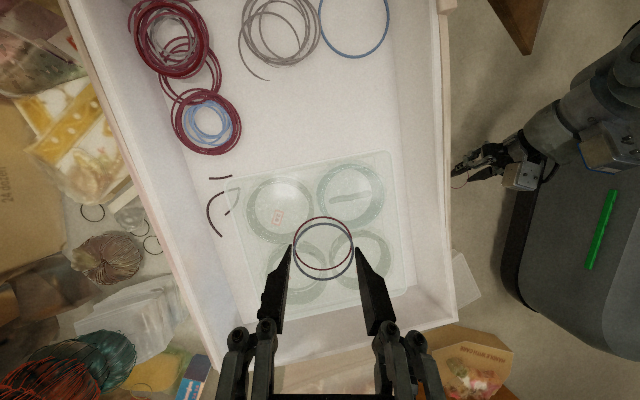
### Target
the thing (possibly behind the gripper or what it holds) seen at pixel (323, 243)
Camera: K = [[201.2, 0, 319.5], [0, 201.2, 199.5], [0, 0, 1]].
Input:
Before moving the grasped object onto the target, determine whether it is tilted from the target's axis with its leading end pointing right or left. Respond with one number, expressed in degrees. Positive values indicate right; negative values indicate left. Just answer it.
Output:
1

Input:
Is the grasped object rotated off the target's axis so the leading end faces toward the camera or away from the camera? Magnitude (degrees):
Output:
away, 3°

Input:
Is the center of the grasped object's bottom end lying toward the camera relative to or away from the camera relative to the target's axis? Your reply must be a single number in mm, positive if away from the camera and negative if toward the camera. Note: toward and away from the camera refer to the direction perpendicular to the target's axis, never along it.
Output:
-1
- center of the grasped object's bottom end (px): (323, 251)
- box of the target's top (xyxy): [220, 146, 409, 327]
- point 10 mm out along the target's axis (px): (324, 247)
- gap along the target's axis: 18 mm
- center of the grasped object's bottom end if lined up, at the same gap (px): (325, 252)
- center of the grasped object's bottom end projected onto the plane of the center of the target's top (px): (321, 242)
